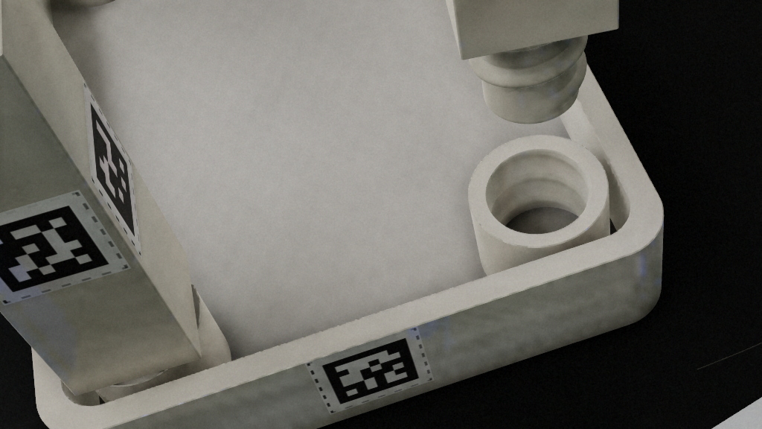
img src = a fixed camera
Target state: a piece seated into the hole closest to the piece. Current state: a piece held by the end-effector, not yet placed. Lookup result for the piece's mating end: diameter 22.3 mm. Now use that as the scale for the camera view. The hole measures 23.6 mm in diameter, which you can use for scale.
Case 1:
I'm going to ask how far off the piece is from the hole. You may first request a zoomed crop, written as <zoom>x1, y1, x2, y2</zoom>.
<zoom>330, 0, 650, 320</zoom>
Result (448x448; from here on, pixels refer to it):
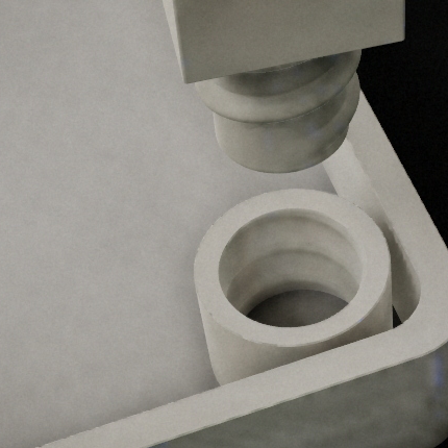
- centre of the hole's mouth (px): (290, 266)
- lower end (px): (282, 130)
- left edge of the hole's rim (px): (218, 275)
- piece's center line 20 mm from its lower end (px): (274, 27)
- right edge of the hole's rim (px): (364, 257)
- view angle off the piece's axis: 46.9°
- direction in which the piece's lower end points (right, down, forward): [0.16, 0.65, 0.74]
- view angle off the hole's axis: 36.5°
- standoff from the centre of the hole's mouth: 31 mm
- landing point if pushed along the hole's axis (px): (296, 254)
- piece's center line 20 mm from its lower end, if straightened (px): (271, 37)
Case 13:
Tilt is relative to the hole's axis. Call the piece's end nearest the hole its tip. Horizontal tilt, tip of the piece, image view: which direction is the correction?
Right
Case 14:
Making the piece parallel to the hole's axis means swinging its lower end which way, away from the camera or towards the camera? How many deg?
away, 5.5°
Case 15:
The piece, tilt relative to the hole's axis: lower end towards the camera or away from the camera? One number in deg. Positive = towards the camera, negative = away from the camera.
5.5
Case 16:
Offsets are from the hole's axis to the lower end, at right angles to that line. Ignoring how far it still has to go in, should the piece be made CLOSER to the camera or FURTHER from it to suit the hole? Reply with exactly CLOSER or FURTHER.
CLOSER
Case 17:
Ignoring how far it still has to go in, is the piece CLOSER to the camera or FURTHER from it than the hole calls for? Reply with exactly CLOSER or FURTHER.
FURTHER
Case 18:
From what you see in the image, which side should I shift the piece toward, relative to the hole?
The left
